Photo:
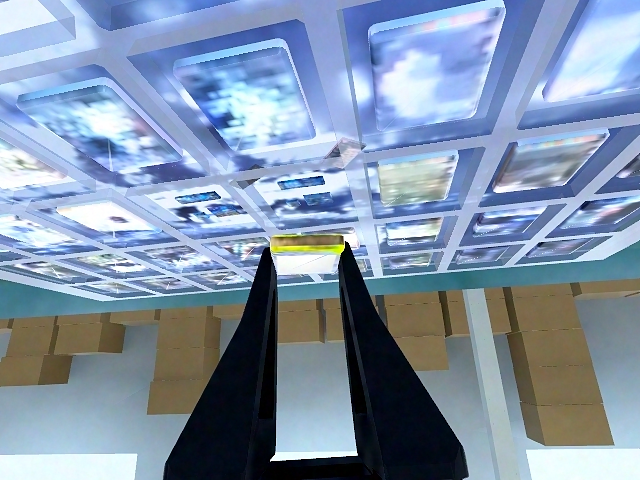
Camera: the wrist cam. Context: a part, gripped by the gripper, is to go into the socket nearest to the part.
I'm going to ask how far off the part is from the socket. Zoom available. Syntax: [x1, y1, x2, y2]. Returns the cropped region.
[190, 60, 420, 290]
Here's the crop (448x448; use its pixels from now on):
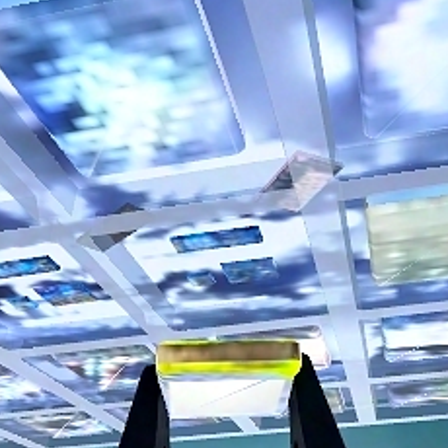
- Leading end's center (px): [226, 369]
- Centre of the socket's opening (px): [225, 280]
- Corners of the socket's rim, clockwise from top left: [88, 236], [300, 206], [329, 314], [172, 331]
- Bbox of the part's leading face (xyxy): [155, 337, 301, 396]
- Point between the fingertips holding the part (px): [226, 369]
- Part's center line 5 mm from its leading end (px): [227, 393]
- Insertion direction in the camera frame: [-0.04, -0.94, 0.34]
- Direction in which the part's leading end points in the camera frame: [-0.05, -0.93, 0.37]
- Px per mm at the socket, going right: 5.1
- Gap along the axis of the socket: 15.8 mm
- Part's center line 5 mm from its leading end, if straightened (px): [227, 393]
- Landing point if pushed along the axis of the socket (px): [224, 298]
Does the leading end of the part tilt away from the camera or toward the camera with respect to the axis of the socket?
Away
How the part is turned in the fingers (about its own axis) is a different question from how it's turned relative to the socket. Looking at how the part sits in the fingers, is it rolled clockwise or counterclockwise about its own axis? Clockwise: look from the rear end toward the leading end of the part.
Clockwise
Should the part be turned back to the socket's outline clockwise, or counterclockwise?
counterclockwise
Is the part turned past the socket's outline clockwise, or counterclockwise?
clockwise
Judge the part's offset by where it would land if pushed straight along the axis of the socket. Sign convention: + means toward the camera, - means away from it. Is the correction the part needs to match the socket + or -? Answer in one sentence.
The correction is +.
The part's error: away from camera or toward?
Away from the camera.
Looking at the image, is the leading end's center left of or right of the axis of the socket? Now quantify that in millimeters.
0.1 mm left
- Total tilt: 2°
